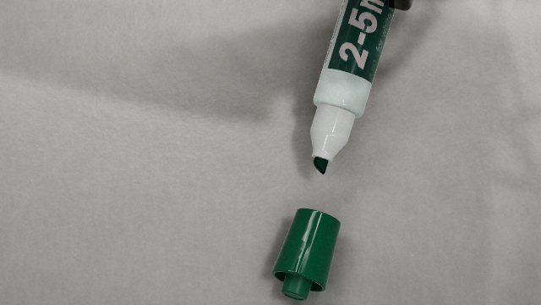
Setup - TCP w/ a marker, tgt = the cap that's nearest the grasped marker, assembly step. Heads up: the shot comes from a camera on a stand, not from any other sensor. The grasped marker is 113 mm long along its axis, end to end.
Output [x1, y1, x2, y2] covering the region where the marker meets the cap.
[220, 90, 390, 260]
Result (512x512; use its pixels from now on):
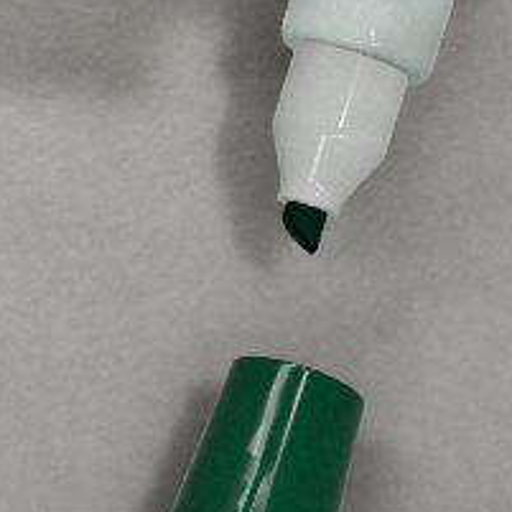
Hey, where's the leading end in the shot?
(303, 251)
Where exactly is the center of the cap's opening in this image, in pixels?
(298, 382)
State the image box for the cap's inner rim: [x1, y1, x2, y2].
[240, 358, 356, 406]
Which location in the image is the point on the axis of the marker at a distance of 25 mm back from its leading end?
(369, 37)
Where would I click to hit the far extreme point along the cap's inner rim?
(293, 397)
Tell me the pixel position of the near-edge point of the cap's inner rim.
(303, 367)
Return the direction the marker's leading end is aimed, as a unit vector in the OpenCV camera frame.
[-0.30, 0.94, -0.15]
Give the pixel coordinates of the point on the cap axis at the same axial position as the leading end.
(333, 272)
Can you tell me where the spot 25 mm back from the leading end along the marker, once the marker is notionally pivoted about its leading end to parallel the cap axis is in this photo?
(369, 45)
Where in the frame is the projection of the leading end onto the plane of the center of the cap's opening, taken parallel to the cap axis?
(267, 361)
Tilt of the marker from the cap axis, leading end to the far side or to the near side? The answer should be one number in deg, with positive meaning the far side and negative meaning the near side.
8
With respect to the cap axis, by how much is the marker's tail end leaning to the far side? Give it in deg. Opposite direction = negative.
-8
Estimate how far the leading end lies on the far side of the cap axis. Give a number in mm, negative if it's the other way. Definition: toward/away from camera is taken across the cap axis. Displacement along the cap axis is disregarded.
-4.5
